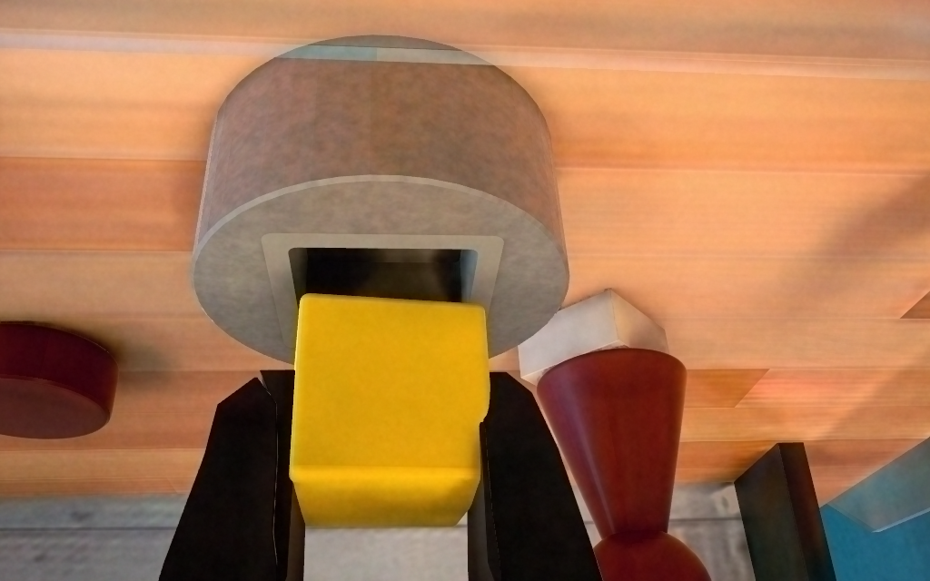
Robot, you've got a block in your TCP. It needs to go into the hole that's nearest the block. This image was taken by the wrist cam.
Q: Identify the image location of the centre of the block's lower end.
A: [383, 337]
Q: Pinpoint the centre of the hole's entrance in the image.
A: [384, 297]
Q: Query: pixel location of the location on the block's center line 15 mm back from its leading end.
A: [383, 419]
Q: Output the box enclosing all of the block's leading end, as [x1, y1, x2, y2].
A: [294, 289, 486, 375]
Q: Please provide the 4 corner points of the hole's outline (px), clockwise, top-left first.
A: [287, 247], [479, 249], [463, 338], [303, 338]
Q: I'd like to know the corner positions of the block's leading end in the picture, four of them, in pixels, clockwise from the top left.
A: [300, 289], [486, 301], [450, 375], [294, 368]
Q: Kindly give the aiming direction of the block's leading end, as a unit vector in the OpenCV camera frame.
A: [-0.05, -0.86, 0.50]
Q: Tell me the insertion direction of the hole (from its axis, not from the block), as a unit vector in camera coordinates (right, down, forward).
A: [-0.05, -0.85, 0.52]
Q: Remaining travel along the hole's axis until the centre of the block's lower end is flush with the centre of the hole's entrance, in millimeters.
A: 6.3 mm
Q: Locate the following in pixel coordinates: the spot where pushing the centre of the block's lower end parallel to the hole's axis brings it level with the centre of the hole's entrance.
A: [384, 306]
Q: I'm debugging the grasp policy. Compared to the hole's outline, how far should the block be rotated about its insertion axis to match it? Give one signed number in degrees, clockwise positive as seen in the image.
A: -7.3°
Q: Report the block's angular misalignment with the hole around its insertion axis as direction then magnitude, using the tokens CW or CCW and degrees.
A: CW 7.3
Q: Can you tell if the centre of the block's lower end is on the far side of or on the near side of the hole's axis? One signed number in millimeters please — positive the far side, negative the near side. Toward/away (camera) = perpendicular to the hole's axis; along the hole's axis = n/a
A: 3.0
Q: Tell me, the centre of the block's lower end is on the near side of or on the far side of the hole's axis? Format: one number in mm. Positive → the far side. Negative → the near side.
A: 3.0
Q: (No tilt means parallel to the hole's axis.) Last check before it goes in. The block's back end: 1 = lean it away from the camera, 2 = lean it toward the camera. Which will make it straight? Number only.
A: 2
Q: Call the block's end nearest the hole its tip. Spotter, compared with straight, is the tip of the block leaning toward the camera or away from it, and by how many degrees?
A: Toward the camera, 1.5°
